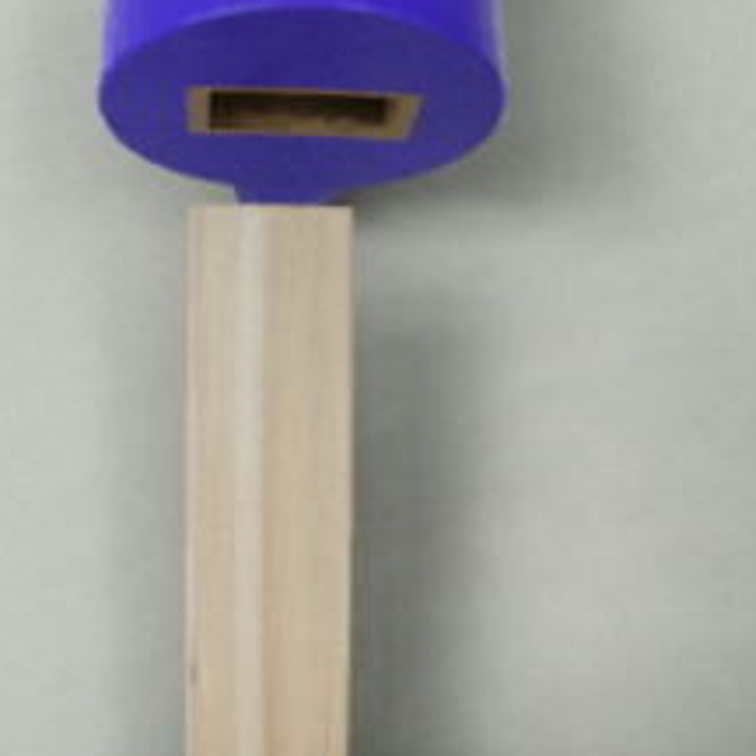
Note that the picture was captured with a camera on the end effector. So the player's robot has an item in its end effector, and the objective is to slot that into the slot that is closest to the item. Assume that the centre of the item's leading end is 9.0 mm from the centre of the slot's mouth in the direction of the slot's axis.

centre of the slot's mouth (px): (302, 113)
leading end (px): (271, 210)
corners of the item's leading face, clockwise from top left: (190, 202), (353, 204), (348, 220), (193, 219)
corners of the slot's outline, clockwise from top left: (208, 91), (402, 98), (388, 135), (207, 129)
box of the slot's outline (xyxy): [207, 91, 402, 135]
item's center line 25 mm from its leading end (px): (269, 439)
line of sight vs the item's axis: 73.0°
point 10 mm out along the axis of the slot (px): (302, 197)
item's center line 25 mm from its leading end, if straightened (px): (271, 435)
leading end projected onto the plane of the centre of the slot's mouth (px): (271, 137)
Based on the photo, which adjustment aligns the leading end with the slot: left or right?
right
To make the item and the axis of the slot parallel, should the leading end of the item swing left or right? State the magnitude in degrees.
0.5° left
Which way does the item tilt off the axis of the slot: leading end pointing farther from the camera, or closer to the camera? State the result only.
closer
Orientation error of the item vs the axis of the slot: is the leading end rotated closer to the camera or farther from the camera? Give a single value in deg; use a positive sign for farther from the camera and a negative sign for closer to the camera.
-5.6
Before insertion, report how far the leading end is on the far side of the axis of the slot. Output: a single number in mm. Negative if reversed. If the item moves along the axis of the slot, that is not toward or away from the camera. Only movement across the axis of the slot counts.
6
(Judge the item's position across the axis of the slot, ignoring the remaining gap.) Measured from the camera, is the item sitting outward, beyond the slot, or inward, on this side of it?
Outward
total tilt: 5.6°
